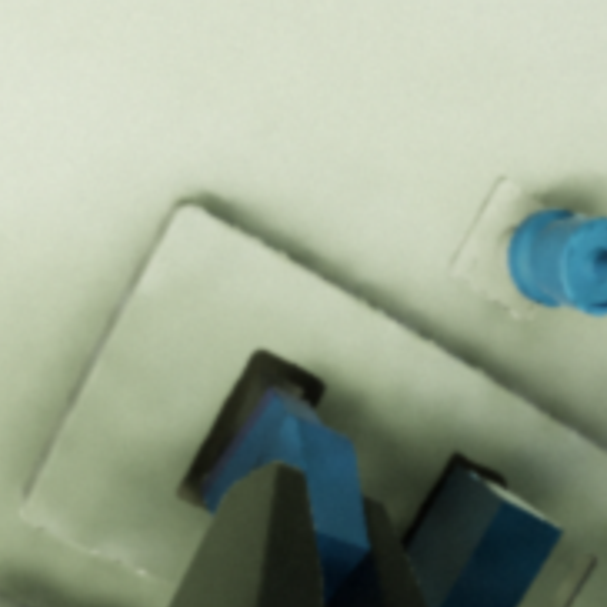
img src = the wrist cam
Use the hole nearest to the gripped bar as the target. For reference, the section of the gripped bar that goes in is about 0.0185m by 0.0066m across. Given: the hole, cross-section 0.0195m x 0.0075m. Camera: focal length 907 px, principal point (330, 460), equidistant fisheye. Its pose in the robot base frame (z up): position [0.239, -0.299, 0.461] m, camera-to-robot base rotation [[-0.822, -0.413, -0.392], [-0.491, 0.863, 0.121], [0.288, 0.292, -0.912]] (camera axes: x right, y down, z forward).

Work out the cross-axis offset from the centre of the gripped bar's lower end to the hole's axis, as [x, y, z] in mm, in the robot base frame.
[-0.6, -0.3, 0.0]
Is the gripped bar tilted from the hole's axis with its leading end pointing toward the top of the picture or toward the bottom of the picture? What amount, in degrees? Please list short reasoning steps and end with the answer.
Leading end at (253, 446)
10 mm back along its center line: (275, 489)
If it were straight, that would be at (269, 467)
The difference has a component of 23.6 px toward the bottom of the picture
At about 7.32 px/mm, that's 23.6 / 7.32 = 3.2 mm
Its tail end leans asin(3.2 / 10) = 19° that way, so its leading end points toward the top of the picture
Answer: 19° up
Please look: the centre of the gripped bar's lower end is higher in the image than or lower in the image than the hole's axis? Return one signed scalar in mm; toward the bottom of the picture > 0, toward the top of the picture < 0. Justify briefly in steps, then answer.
Leading end at (253, 446), hole at (252, 438)
Gap along the axis ≈ 3.8 mm
Pushed straight in, it lands at (247, 438)
Its miss has a component of 0.4 px toward the top of the picture
Scale that way ≈ 6.74 px/mm
Offset = 0.4 / 6.74 = 0.1 mm
Answer: -0.1
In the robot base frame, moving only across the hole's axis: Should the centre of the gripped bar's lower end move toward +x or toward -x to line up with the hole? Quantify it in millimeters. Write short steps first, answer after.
Move to the right ≈ 0.6 mm, along [-0.86, -0.51, 0.00]
Move toward the bottom of the picture ≈ 0.1 mm, along [-0.51, 0.86, 0.00]
x: 0.6 × -0.86 + 0.1 × -0.51 = -0.6 mm
Answer: 0.6 mm -x
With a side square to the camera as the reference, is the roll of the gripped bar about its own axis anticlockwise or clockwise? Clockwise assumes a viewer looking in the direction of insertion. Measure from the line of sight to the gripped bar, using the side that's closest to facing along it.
anticlockwise
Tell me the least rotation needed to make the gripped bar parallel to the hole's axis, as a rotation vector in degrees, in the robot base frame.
[13, 14, 0]
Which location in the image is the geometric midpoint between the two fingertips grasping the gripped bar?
(294, 488)
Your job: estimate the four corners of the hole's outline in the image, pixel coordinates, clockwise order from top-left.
(262, 367), (307, 391), (242, 507), (197, 486)
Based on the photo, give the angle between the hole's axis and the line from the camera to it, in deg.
20
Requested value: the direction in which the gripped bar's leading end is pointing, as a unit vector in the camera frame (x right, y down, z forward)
[-0.36, -0.57, 0.74]
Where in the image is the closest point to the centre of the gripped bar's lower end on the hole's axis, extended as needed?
(257, 446)
